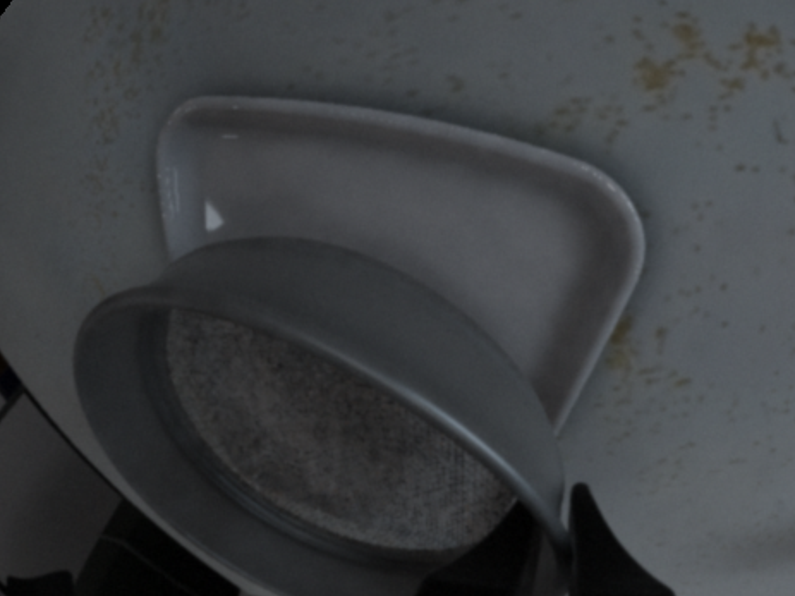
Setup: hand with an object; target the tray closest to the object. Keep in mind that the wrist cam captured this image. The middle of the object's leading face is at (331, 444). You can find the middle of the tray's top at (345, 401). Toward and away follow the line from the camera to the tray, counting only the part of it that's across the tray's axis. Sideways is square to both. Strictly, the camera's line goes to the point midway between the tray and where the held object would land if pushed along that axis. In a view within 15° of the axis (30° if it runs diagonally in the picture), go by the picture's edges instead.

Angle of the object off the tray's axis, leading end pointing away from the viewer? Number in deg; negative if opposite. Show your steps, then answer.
If it were straight, the object would be seen about 59° from end-on
It's seen about 58° from end-on
Its tail end leans 59 - 58 = 1° toward the viewer, so its leading end points away from the viewer
=> 1
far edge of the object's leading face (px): (293, 516)
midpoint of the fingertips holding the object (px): (556, 508)
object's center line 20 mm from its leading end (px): (313, 480)
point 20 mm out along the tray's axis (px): (327, 433)
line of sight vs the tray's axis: 53 degrees
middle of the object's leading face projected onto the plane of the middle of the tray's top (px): (352, 404)
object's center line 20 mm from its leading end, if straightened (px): (313, 480)
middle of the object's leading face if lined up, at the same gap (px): (323, 441)
